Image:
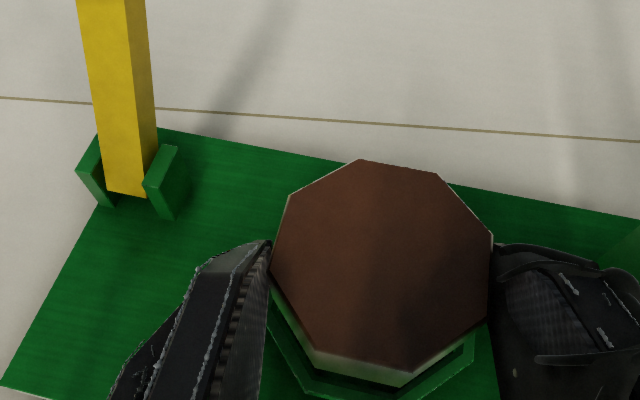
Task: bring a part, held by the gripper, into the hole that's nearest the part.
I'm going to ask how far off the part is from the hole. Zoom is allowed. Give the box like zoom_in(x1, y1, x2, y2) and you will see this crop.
zoom_in(210, 60, 550, 400)
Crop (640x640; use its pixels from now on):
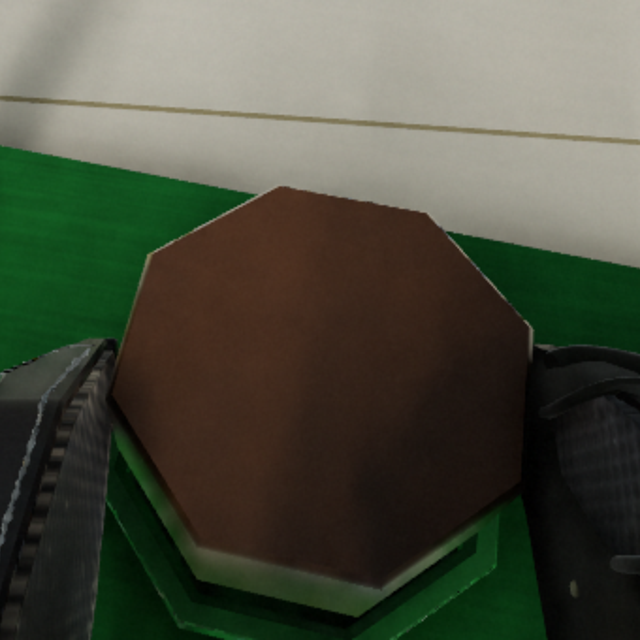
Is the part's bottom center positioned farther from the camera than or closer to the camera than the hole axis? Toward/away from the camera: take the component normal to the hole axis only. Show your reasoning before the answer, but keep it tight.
Bottom at (308,418), hole at (303,438)
Gap along the axis ≈ 12.6 mm
Pushed straight in, it lands at (298,452)
Its miss has a component of 14.6 px closer to the camera
Scale that way ≈ 6.92 px/mm
Offset = 14.6 / 6.92 = 2.1 mm
Final answer: closer
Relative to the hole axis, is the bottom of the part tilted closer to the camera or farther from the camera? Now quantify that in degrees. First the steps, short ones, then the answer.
Bottom at (308,418)
10 mm back along its center line: (316,387)
If it were straight, that would be at (317,386)
The difference has a component of 1.9 px closer to the camera
At about 7.95 px/mm, that's 1.9 / 7.95 = 0.2 mm
Its tail end leans asin(0.2 / 10) = 1° that way, so its bottom points farther from the camera
Final answer: farther, 1 degree
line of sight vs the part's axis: 21 degrees
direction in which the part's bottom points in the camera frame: [0.00, 0.50, 0.87]
